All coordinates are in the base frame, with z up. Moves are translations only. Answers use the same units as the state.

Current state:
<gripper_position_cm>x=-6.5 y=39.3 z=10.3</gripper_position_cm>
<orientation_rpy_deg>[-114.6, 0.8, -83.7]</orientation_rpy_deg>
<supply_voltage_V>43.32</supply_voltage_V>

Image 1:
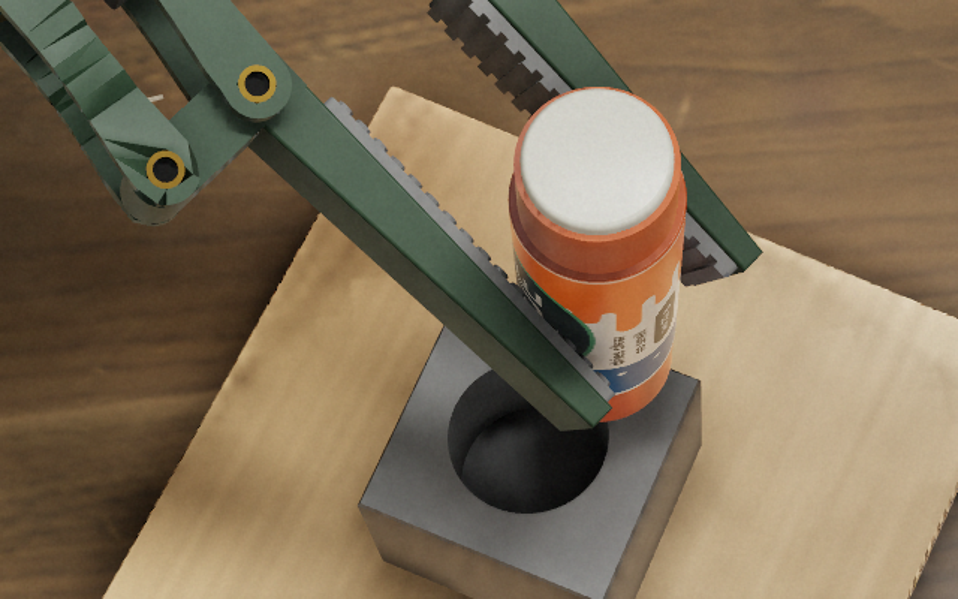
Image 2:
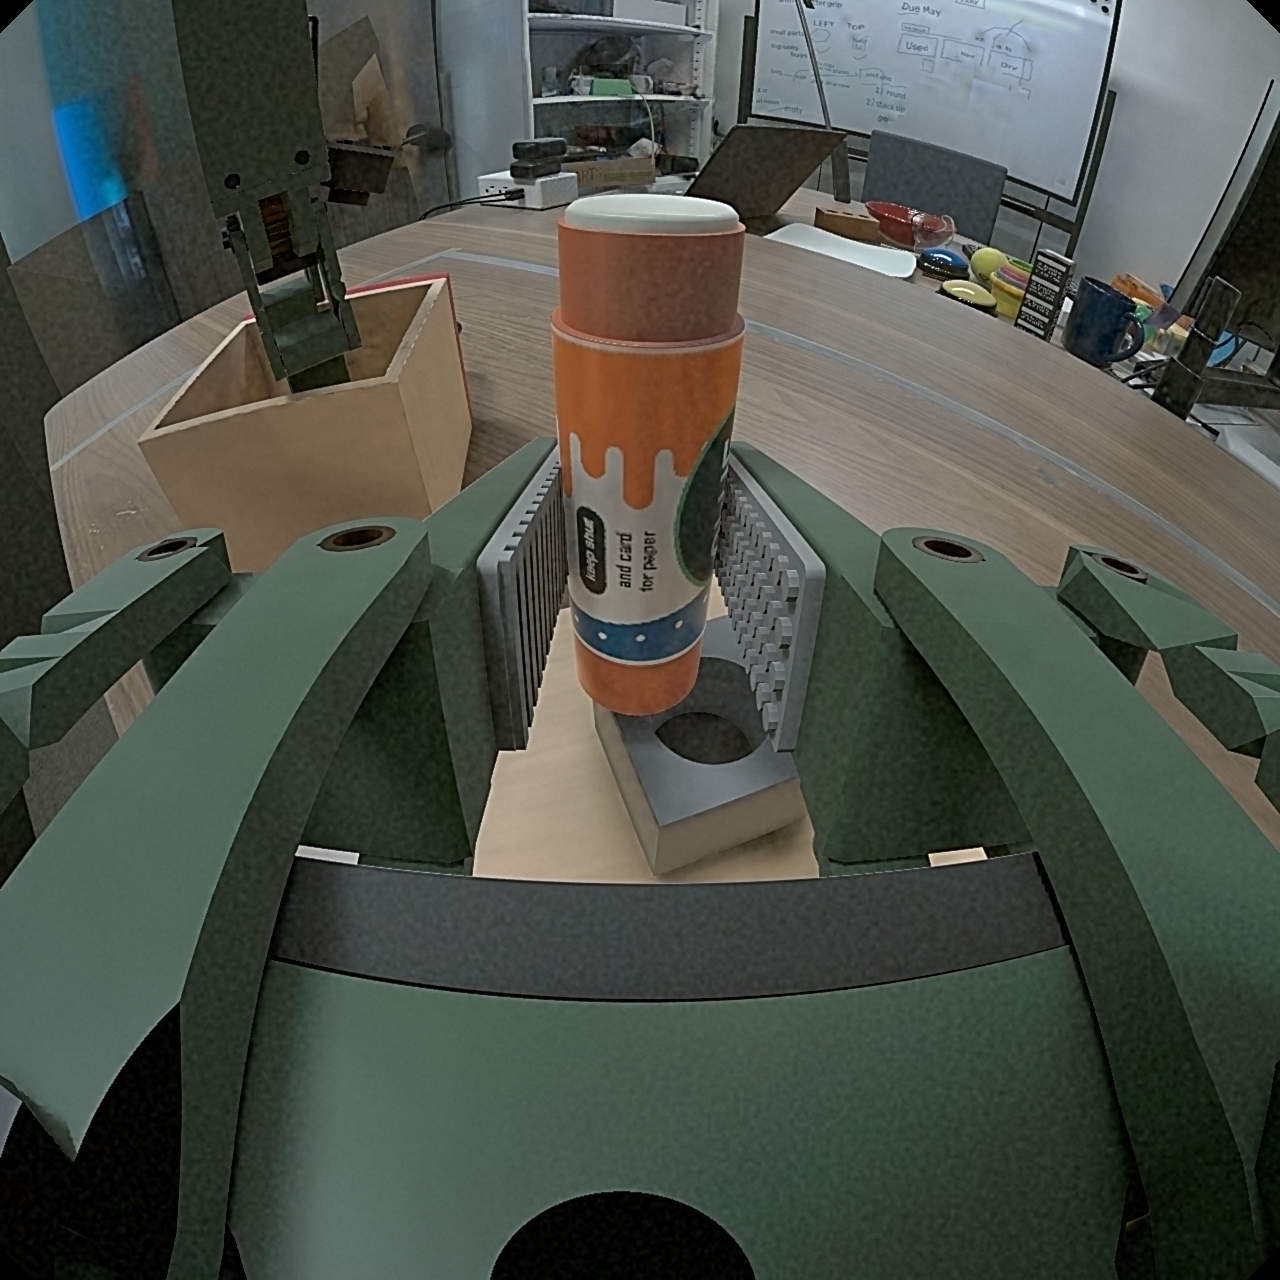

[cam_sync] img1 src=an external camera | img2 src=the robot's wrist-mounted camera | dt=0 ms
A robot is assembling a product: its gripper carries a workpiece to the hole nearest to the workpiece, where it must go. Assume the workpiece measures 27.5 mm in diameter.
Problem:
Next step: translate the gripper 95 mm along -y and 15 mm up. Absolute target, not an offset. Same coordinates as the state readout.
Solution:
x=-6.5 y=29.8 z=11.8
